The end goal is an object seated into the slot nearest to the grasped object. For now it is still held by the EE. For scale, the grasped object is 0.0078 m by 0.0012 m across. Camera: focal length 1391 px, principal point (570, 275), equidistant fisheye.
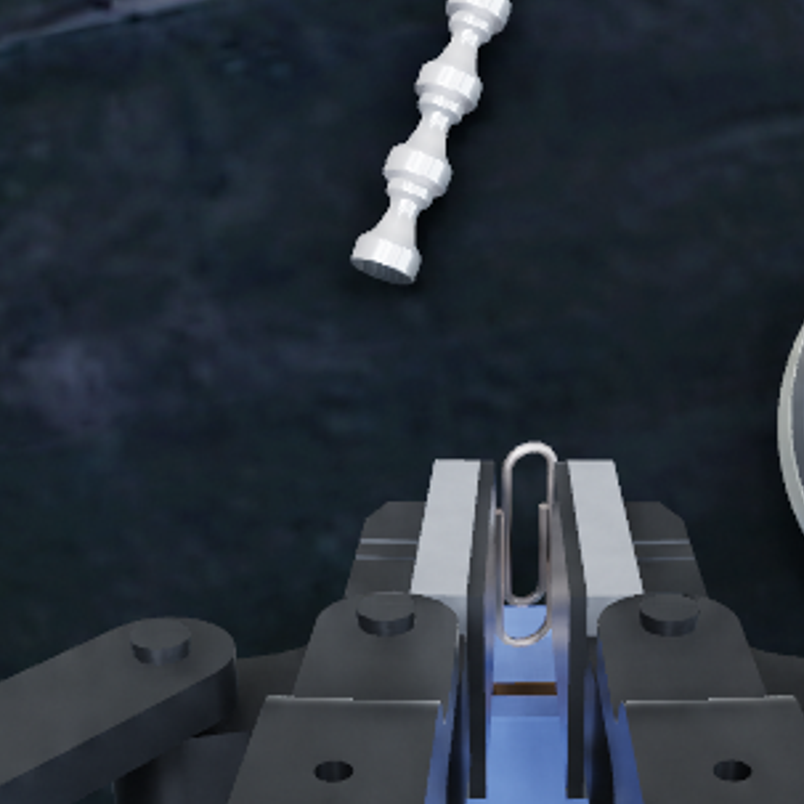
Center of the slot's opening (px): (527, 688)
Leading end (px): (524, 645)
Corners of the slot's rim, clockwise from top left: (488, 682), (566, 682), (567, 694), (488, 695)
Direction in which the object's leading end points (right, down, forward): [-0.02, 0.92, 0.38]
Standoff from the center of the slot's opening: 8 mm
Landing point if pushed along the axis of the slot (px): (524, 702)
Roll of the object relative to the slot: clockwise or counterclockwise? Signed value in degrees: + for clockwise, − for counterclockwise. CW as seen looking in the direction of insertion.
-20
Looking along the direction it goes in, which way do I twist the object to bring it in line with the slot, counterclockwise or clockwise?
Twist it 20° clockwise.
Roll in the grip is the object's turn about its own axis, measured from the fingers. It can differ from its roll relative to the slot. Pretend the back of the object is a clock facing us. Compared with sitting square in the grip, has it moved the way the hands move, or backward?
It has moved backward, 21°.
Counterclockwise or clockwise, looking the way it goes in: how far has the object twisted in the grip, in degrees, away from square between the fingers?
counterclockwise, 21 degrees
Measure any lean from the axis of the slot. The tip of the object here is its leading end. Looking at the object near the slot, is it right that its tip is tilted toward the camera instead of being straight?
No
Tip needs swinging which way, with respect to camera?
Toward the camera.
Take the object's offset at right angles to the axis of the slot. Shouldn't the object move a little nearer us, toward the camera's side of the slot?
No
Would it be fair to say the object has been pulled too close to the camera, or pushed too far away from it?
pulled
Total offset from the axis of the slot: 3 mm
